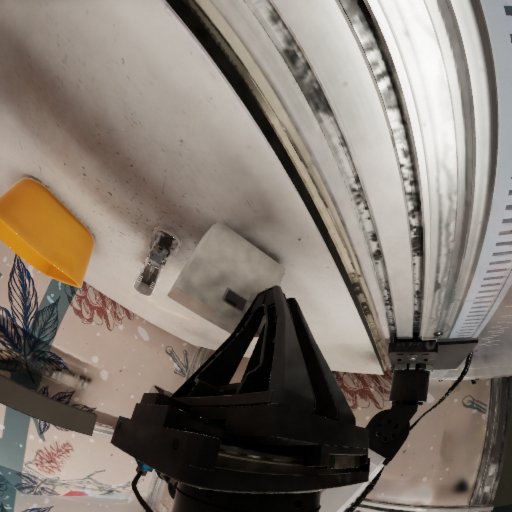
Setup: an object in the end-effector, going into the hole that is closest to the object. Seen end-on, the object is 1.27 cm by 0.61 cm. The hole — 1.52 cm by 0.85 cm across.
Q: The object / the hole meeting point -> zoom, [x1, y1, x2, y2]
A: [210, 270, 310, 370]
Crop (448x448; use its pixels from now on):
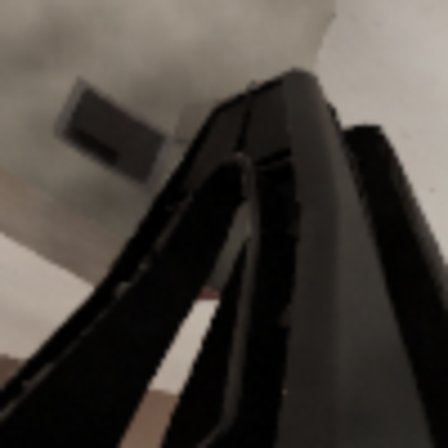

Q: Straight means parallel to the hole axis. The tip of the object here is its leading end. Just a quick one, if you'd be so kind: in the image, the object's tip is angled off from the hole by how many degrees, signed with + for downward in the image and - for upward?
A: -8.2°

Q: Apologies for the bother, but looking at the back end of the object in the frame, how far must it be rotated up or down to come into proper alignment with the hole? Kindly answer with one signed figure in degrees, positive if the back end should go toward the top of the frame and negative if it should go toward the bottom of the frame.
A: +8.2°
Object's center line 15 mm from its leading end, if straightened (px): x=268, y=123

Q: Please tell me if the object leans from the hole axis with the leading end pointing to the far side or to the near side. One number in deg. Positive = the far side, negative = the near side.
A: -6.9

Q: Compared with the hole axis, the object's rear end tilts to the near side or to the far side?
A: Far side
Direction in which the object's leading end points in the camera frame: [-0.64, 0.20, 0.74]

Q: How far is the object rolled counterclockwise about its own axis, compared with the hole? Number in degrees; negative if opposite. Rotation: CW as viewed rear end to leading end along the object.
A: 5.7

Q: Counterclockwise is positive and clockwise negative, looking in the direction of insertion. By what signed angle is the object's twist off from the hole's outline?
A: +5.7°

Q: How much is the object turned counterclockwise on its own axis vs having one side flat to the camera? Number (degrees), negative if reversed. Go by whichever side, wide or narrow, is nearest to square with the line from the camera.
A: -29.5
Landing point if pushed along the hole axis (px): x=162, y=157
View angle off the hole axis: 28.0 degrees

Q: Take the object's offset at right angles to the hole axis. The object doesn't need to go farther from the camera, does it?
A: No, it doesn't.

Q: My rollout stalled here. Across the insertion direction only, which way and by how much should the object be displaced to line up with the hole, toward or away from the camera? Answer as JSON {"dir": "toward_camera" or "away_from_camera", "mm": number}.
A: {"dir": "toward_camera", "mm": 6.5}
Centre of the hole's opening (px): x=115, y=136

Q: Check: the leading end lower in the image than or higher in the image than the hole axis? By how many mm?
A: 5.3 mm lower
